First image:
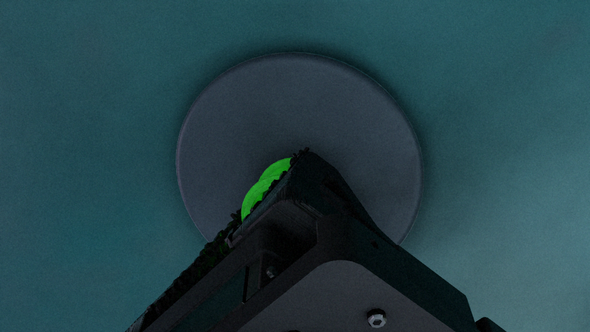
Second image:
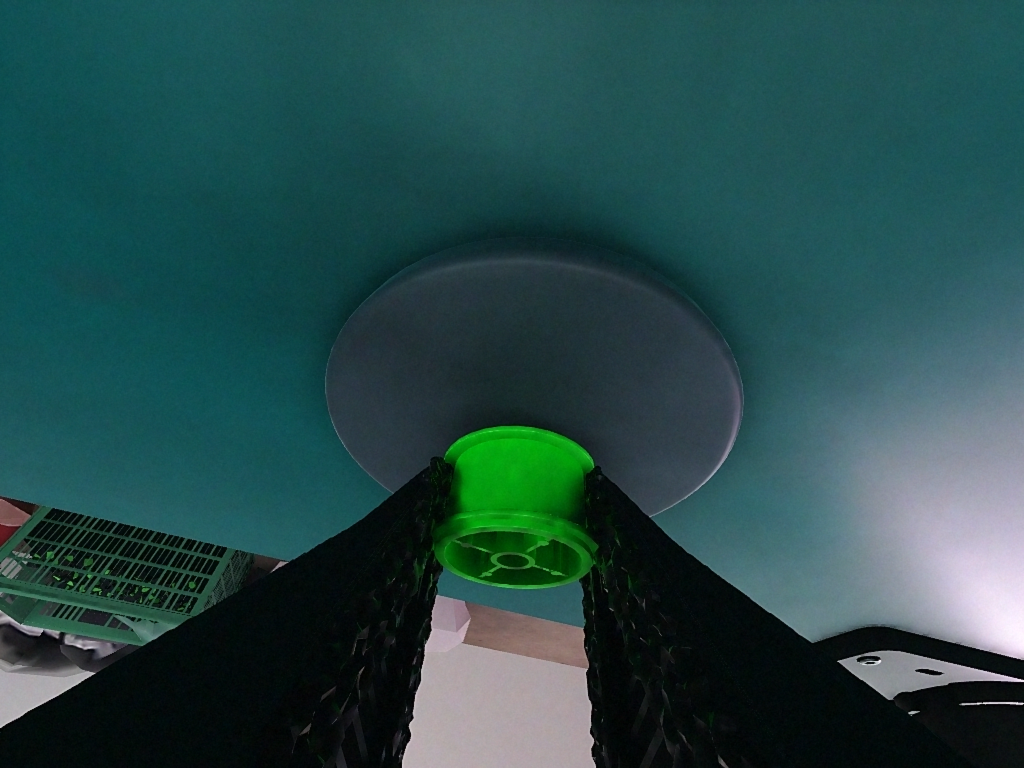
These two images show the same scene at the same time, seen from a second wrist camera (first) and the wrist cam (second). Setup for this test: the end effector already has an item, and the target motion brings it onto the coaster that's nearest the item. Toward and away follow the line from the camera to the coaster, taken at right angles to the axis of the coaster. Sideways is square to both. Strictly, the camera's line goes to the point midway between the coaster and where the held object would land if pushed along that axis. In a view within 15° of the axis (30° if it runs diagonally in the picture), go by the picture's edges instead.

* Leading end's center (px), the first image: (300, 197)
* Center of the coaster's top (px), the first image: (293, 182)
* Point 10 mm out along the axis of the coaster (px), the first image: (288, 193)
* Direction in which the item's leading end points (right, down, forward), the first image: [0.23, -0.34, 0.91]
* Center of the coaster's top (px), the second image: (526, 447)
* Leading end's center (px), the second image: (519, 466)
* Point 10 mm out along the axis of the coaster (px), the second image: (523, 481)
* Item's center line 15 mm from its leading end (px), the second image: (515, 528)
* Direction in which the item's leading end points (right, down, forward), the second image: [0.07, -0.73, 0.68]
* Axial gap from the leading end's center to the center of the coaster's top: 9 mm
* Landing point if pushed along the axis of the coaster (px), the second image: (521, 435)
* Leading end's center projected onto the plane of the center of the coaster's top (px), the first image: (303, 188)

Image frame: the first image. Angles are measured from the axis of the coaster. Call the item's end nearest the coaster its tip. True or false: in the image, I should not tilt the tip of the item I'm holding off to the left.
False

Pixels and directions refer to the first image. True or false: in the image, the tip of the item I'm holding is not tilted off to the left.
True

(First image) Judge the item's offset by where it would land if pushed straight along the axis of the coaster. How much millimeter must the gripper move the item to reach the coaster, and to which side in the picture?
5 mm to the left

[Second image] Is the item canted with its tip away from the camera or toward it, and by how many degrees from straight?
Tip toward the camera, 3°

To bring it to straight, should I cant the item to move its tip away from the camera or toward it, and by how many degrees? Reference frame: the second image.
Tip away from the camera, 3°

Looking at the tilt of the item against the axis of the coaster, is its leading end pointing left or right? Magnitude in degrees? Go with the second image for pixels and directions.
1 deg left
